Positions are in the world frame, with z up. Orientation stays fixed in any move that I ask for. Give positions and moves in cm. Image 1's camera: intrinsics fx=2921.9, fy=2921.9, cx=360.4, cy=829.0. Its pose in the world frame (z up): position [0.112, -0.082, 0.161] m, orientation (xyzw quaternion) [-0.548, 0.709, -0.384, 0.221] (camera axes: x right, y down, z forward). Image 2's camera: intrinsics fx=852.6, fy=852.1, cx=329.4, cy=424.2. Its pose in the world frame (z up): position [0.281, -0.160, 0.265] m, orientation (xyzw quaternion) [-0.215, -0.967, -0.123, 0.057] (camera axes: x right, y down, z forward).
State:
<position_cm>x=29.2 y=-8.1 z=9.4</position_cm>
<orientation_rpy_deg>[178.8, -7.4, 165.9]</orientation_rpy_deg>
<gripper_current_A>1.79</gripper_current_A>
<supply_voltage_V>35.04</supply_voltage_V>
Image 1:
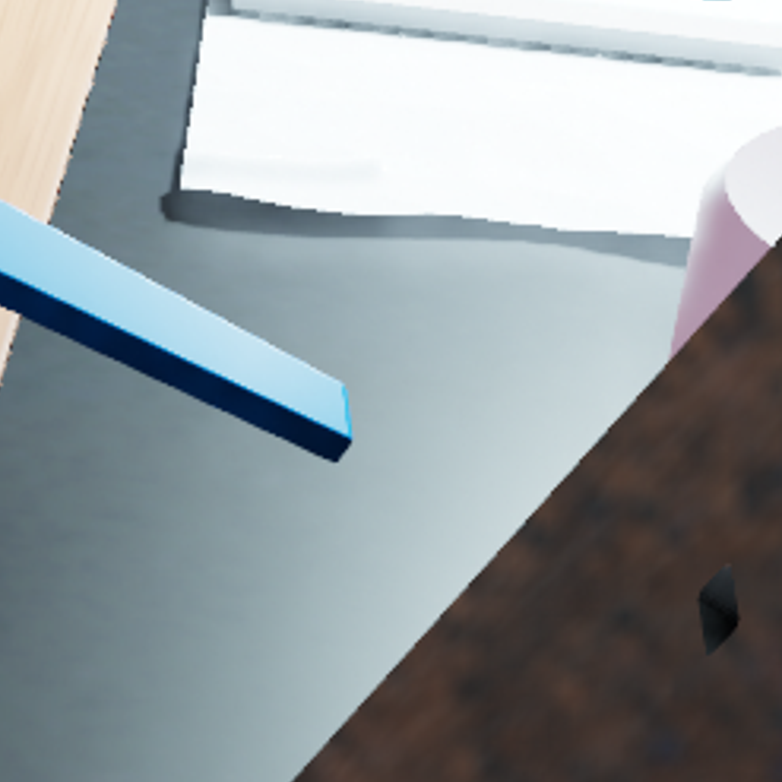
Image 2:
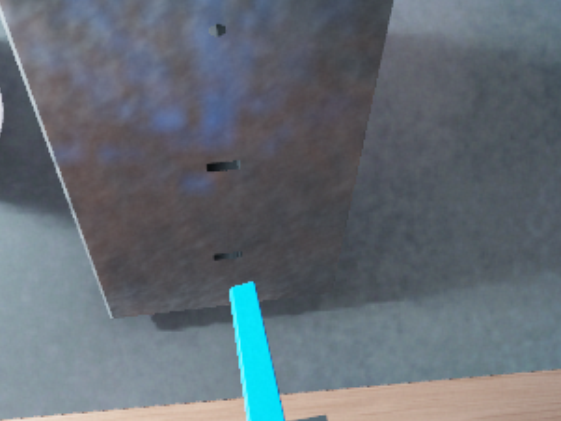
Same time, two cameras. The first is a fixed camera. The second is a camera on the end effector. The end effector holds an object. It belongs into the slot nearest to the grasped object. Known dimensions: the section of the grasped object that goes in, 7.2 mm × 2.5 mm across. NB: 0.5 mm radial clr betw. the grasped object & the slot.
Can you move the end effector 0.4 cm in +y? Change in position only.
x=0.0 y=0.4 z=0.0
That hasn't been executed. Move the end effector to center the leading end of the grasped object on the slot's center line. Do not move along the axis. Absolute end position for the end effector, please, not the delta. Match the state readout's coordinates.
x=29.1 y=-8.3 z=9.7
